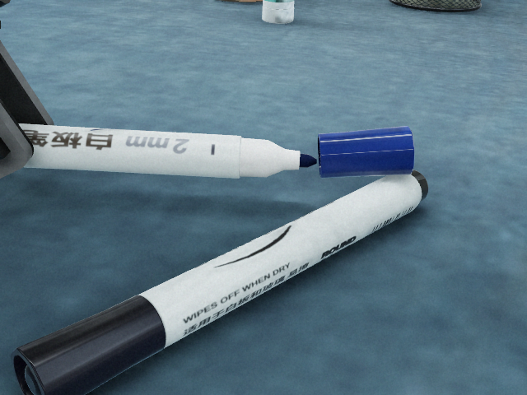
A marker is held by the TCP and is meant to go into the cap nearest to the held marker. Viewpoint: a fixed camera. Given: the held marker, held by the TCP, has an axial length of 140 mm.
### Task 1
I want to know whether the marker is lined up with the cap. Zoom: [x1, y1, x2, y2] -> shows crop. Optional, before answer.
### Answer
[210, 80, 330, 200]
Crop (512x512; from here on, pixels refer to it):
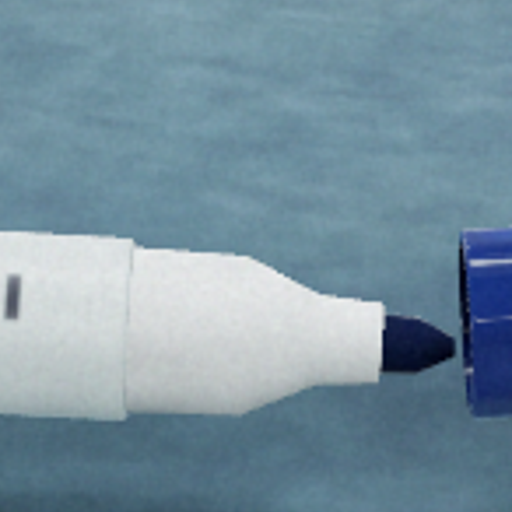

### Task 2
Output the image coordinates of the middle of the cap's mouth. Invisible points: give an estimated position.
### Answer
[465, 325]

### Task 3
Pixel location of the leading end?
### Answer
[454, 347]

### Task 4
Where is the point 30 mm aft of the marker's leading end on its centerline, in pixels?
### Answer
[80, 327]

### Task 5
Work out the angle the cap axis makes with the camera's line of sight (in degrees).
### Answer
87°

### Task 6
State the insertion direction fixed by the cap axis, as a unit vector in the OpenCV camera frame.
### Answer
[1.00, -0.06, -0.04]

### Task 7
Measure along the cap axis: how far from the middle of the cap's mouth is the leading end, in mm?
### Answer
1.0 mm

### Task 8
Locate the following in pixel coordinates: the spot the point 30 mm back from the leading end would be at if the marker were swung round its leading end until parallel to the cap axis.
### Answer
[82, 371]

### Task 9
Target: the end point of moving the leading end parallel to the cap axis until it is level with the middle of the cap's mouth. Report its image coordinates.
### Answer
[466, 346]

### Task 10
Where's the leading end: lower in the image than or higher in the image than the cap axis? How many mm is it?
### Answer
Lower, 1.7 mm

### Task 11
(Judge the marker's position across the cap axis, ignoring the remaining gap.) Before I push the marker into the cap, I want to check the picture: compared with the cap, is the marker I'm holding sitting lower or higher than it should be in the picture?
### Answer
lower

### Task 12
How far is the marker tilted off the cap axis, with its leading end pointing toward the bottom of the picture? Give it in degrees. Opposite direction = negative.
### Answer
7

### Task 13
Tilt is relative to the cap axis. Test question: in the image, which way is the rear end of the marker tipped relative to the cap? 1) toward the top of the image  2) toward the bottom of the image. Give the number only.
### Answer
1

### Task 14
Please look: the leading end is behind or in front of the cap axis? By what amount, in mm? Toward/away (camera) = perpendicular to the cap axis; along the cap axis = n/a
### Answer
Can't tell exactly from this view: somewhere between 6.0 mm in front and 16.0 mm behind. A closer look or another angle would help.
